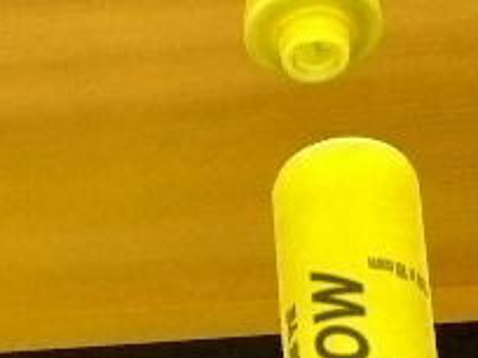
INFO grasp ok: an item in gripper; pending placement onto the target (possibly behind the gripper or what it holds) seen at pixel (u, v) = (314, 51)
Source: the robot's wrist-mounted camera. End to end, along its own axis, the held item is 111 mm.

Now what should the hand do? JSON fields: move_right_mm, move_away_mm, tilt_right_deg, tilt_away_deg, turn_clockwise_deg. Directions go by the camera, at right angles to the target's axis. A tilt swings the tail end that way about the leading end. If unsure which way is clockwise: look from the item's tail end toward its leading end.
{"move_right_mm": -2.0, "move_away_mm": -2.6, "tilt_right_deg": 1, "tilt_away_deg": 0, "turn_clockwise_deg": 0}
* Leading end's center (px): [344, 182]
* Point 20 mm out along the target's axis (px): [325, 164]
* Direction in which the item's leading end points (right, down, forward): [0.02, -0.83, 0.56]
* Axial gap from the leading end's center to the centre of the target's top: 21 mm
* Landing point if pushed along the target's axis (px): [331, 63]
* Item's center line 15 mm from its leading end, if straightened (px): [353, 275]
